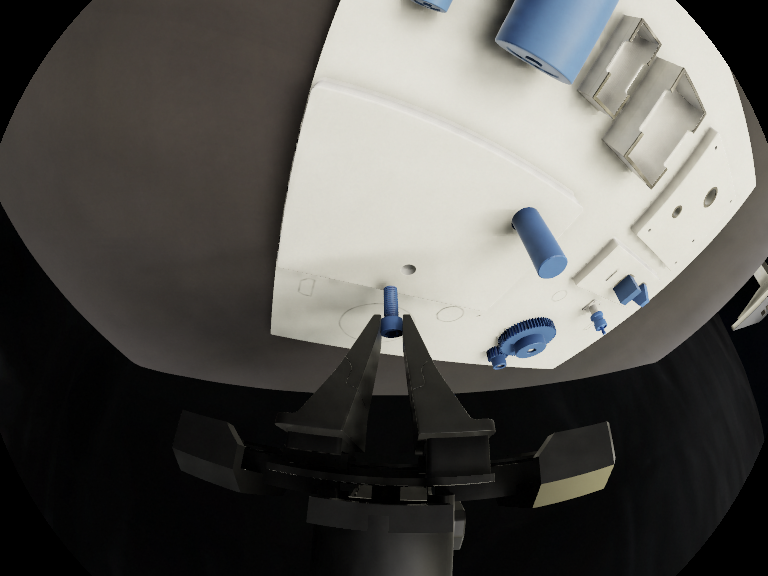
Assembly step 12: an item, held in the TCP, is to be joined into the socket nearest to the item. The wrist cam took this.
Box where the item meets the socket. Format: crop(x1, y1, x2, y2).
crop(340, 250, 440, 350)
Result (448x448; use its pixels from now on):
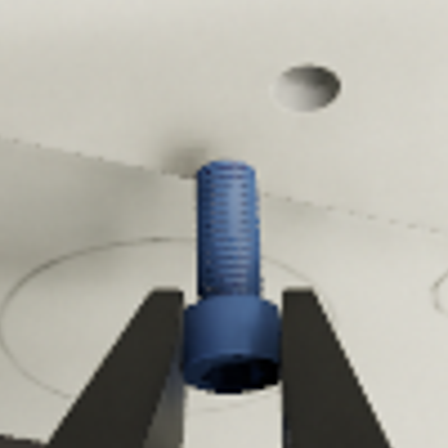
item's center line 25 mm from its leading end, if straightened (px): [234, 339]
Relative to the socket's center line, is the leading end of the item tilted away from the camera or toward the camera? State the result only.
toward
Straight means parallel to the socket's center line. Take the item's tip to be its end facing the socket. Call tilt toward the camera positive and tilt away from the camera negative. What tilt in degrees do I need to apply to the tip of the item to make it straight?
-7°
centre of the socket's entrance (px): [305, 89]
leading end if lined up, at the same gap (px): [310, 135]
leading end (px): [225, 176]
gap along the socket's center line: 0.008 m
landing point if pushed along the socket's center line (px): [223, 130]
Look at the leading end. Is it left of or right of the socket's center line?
left
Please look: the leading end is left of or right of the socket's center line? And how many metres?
left, 0.011 m
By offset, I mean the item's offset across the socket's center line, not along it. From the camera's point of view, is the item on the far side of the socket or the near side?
The far side
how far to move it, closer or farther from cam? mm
closer, 7 mm
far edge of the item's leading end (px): [228, 192]
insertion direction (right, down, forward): [-0.03, -0.78, 0.63]
